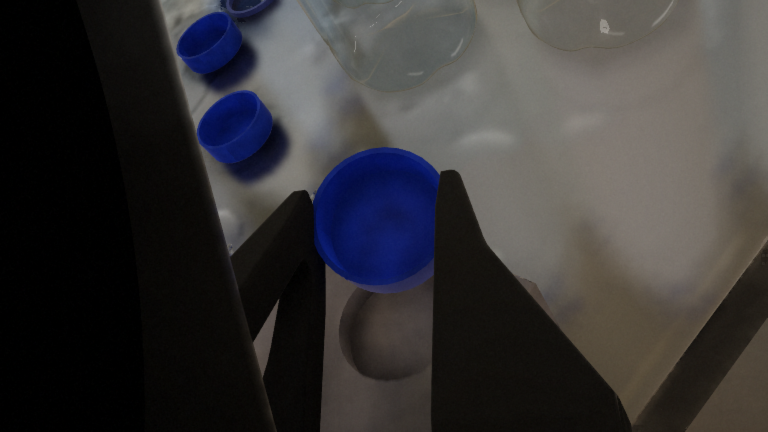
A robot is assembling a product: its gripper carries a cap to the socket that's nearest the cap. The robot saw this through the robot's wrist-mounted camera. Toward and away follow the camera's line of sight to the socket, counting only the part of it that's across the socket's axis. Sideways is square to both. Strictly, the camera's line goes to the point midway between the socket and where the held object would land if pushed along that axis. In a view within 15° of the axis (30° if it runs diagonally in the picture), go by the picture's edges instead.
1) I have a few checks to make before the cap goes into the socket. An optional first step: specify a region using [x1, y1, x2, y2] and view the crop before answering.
[320, 80, 640, 400]
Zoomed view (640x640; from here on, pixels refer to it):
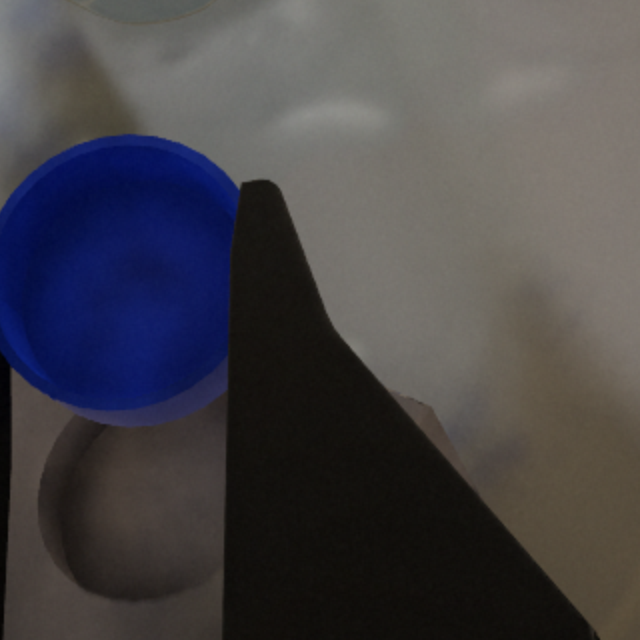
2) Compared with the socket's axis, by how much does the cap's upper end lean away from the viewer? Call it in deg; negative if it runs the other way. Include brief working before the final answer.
If it were straight, the cap would be seen about 42° from end-on
It's seen about 20° from end-on
Its upper end leans 42 - 20 = 22° toward the viewer, so its lower end points away from the viewer
Answer: -22
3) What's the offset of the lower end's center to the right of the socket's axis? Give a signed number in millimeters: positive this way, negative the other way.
12.1
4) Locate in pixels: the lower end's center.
[141, 298]
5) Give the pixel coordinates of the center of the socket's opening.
[154, 476]
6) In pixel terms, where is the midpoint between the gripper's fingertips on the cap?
[120, 243]
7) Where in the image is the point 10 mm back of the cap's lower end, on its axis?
[120, 271]
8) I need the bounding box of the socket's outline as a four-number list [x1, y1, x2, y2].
[37, 362, 278, 600]
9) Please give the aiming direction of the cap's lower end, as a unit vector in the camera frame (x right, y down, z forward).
[0.22, 0.29, 0.93]
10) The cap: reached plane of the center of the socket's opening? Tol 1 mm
no
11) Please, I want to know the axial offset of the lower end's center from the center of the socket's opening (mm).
26.4 mm
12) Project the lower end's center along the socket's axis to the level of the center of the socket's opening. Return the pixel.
[229, 412]
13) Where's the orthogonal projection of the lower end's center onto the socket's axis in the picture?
[56, 369]
